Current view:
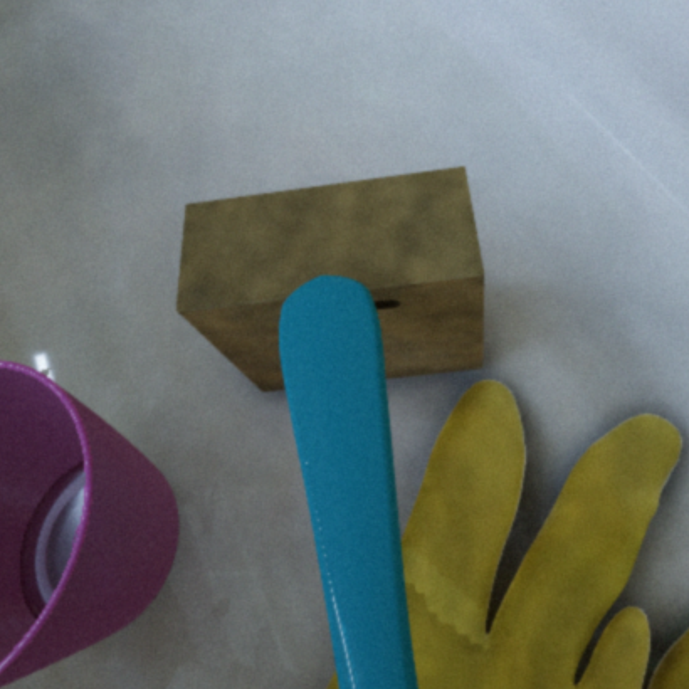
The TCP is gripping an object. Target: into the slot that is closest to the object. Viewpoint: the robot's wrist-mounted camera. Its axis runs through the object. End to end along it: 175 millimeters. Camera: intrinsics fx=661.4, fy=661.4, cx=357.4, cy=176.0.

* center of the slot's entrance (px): (355, 307)
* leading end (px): (322, 280)
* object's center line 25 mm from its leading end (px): (334, 372)
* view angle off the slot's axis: 68 degrees
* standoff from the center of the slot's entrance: 2 mm
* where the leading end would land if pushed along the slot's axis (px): (322, 274)
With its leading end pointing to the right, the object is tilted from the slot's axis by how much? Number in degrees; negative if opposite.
-5
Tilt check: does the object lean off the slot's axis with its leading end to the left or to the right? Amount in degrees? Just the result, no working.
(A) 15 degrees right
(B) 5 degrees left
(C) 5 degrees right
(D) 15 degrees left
B
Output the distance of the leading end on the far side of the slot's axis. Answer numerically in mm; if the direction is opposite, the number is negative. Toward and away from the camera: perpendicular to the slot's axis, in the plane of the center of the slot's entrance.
-23
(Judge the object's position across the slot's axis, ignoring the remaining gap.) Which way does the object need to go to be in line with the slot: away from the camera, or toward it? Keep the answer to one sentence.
It needs to go away from the camera.
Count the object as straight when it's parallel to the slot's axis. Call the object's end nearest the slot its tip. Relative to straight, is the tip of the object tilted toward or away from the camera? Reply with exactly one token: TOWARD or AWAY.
AWAY
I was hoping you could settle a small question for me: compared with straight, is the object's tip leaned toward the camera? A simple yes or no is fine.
No
